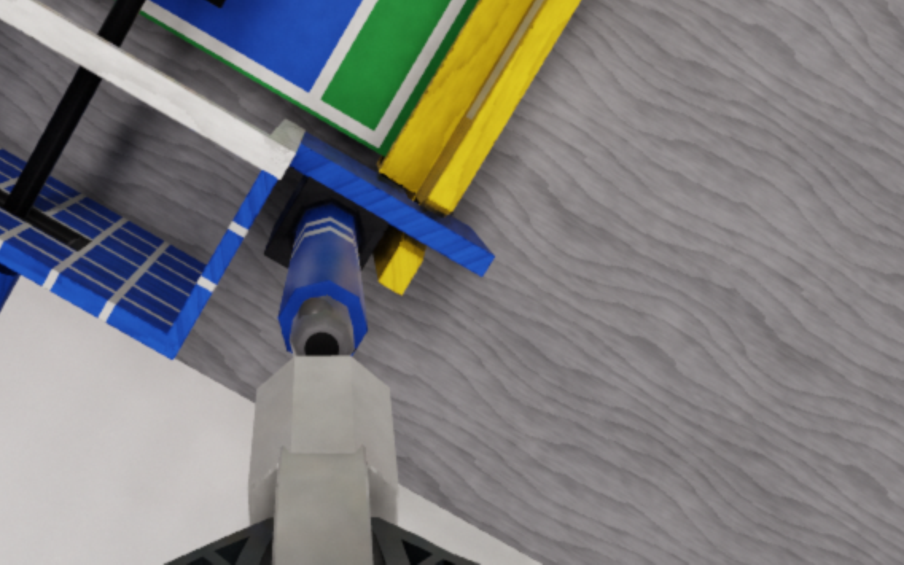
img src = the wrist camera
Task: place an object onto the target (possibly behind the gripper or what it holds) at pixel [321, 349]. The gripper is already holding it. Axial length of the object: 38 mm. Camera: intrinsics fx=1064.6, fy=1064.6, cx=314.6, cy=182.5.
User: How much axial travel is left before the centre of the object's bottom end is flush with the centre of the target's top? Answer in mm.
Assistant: 9 mm

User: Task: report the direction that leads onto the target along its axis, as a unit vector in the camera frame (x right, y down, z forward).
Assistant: [0.02, -0.11, 0.99]

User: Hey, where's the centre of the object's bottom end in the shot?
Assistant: [323, 409]

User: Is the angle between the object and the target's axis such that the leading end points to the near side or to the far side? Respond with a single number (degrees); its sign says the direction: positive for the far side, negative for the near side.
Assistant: -19

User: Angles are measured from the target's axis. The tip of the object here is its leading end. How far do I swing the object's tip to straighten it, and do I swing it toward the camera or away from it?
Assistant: 19°, away from the camera

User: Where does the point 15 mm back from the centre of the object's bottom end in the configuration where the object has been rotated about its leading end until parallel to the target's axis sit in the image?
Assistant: [322, 454]

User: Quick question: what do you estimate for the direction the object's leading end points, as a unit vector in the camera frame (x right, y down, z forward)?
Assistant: [0.01, -0.43, 0.90]

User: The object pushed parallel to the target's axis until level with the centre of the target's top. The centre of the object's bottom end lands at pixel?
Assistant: [324, 387]

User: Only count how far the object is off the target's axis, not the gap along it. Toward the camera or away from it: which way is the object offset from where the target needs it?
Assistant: Away

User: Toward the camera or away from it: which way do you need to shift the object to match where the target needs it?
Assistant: Toward
